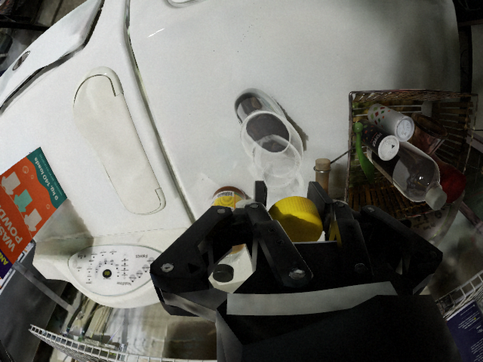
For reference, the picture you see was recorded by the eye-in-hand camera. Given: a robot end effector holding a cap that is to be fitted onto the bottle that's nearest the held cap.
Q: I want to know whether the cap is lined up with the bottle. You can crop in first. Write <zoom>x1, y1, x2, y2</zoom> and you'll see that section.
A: <zoom>230, 150, 340, 260</zoom>
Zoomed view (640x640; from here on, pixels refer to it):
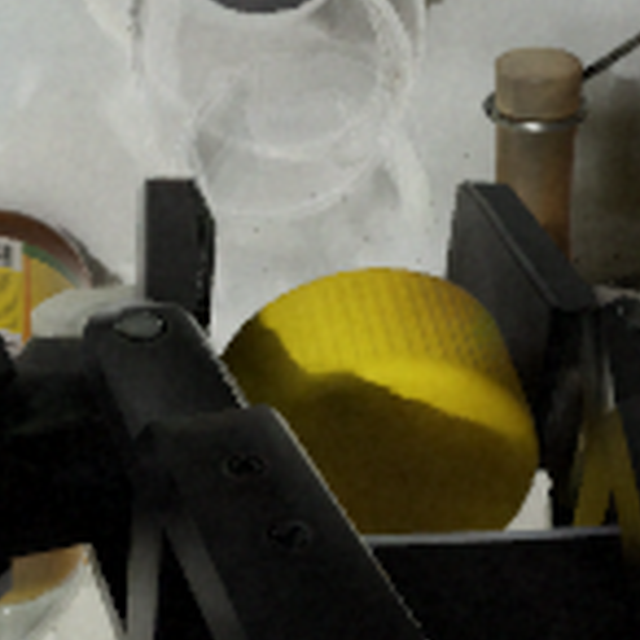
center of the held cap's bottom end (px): [359, 391]
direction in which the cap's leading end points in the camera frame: [0.01, -0.51, 0.86]
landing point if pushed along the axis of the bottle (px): [336, 308]
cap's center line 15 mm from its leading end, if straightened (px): [384, 483]
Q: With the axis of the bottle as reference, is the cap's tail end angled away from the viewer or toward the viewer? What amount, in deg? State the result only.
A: toward, 0.4 degrees
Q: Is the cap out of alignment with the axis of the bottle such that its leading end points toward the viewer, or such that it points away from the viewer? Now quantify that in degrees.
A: away, 0.4 degrees
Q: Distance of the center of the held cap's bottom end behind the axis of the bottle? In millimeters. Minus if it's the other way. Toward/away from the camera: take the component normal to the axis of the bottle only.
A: 9.6
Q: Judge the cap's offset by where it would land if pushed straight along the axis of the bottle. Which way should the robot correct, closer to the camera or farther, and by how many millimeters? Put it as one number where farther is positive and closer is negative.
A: -9.6 mm
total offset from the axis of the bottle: 9.6 mm
